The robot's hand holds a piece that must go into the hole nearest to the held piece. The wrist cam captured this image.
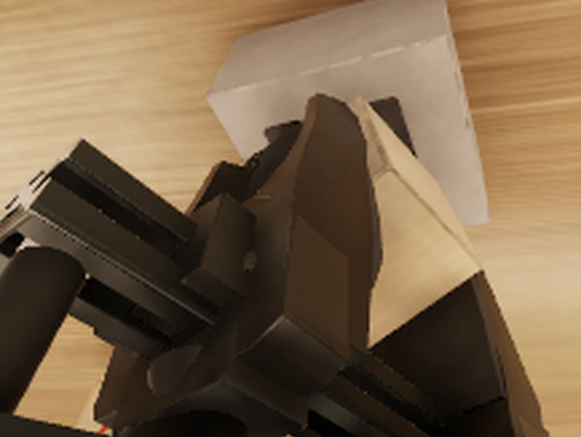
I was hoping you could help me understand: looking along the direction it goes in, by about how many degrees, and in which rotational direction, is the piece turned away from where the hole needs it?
20° counterclockwise
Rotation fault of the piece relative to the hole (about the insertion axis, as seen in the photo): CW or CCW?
CCW
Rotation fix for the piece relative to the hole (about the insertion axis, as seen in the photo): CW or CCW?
CW
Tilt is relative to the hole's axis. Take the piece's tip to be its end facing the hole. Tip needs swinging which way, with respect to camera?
Toward the camera.
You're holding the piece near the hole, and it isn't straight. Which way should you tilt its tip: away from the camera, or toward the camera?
toward
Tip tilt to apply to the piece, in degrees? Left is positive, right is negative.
-12°
